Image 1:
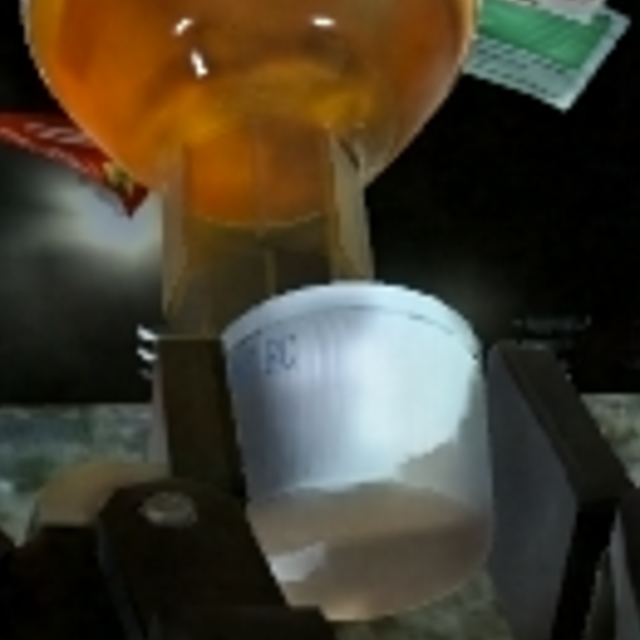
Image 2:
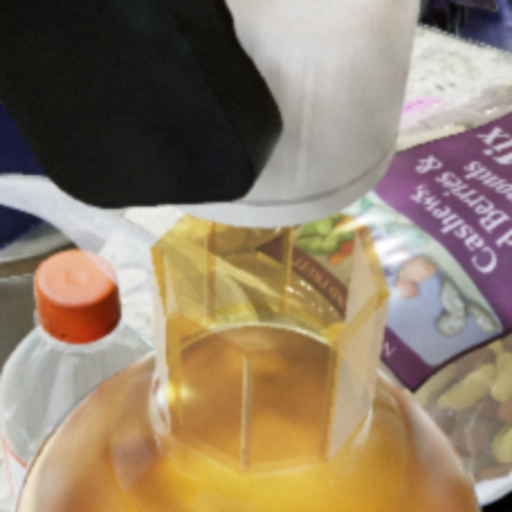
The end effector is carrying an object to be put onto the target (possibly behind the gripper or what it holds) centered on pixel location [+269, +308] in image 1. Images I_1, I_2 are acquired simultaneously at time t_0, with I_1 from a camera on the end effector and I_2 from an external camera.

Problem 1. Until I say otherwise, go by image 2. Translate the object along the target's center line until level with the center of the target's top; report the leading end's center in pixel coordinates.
(247, 210)

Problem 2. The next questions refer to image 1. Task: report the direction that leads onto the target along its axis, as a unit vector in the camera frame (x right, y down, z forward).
[0.00, -0.80, 0.59]

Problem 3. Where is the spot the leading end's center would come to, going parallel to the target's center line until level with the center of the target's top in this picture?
(333, 279)

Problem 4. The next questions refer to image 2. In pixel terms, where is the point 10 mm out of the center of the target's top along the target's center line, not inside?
(275, 201)

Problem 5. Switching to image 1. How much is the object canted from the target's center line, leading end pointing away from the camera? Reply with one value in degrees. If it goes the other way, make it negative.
-1

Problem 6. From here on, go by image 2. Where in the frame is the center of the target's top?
(271, 269)

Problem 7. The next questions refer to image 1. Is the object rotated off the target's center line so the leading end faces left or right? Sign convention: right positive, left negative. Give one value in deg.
+2

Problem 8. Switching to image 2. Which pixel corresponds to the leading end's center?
(250, 114)

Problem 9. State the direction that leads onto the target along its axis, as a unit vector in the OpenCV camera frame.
[-0.17, 0.58, 0.80]

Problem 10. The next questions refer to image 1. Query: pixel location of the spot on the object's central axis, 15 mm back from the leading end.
(351, 483)

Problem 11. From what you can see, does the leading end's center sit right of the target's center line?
Yes

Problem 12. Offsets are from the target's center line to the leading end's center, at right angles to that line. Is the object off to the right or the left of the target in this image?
The right

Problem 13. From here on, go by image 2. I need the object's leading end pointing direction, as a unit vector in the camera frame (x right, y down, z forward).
[-0.20, 0.54, 0.82]

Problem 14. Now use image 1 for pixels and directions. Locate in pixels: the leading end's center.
(344, 370)

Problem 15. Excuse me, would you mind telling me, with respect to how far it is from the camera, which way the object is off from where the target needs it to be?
Too near the camera

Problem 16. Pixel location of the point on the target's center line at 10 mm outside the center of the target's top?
(274, 374)
